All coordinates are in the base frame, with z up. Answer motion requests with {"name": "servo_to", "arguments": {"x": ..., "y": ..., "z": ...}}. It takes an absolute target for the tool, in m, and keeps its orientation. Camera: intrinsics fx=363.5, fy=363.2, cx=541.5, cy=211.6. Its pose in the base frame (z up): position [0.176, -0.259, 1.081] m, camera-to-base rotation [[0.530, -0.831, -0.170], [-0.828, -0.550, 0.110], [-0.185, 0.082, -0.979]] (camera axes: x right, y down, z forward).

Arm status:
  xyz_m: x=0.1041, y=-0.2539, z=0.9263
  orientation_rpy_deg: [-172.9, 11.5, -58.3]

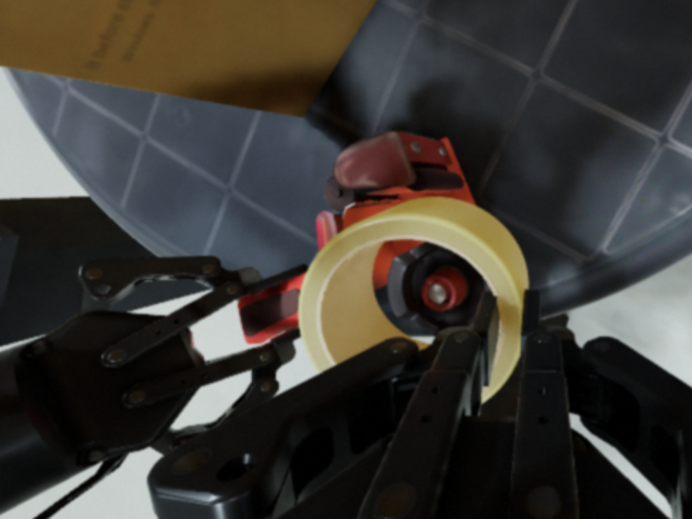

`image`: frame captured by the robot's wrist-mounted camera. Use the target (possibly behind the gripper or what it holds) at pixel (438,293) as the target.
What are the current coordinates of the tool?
x=0.1041, y=-0.2539, z=0.9263

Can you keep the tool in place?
{"name": "servo_to", "arguments": {"x": 0.1041, "y": -0.2539, "z": 0.9263}}
